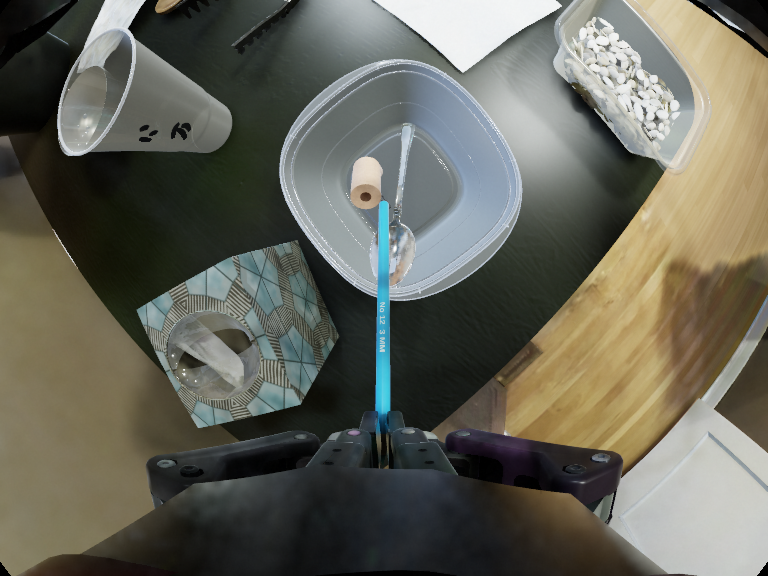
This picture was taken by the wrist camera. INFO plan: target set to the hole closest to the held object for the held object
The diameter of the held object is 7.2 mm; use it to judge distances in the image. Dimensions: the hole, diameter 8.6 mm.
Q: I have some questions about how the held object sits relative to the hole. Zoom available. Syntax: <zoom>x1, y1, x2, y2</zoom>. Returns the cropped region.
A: <zoom>340, 170, 440, 270</zoom>
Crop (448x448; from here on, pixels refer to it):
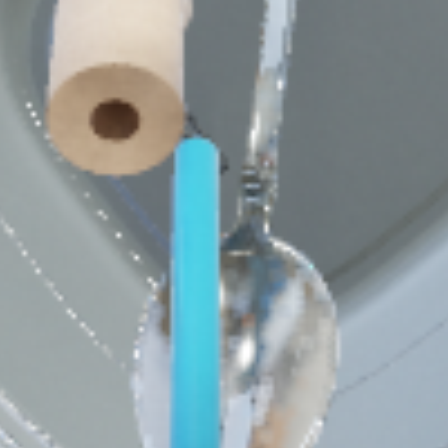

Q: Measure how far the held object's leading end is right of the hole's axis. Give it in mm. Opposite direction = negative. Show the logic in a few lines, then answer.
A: Leading end at (196, 151), hole at (115, 120)
Gap along the axis ≈ 8.1 mm
Pushed straight in, it lands at (195, 124)
Its miss has a component of 80.1 px right
Scale that way ≈ 5.91 px/mm
Offset = 80.1 / 5.91 = 13.6 mm
Answer: 13.6

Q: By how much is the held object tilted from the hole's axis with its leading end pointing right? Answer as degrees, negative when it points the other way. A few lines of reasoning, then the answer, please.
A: Leading end at (196, 151)
50 mm back along its center line: (195, 379)
If it were straight, that would be at (205, 356)
The difference has a component of 9.0 px left
At about 7.09 px/mm, that's 9.0 / 7.09 = 1.3 mm
Its tail end leans asin(1.3 / 50) = 1° that way, so its leading end points right
Answer: 1

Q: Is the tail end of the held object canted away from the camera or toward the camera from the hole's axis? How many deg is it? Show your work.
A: If it were straight, the held object would be seen about 35° from end-on
It's seen about 40° from end-on
Its tail end leans 40 - 35 = 5° away from the camera, so its leading end points toward the camera
Answer: away, 5°
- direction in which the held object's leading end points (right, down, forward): [0.00, -0.82, 0.57]
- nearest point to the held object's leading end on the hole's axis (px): (114, 147)
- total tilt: 6°
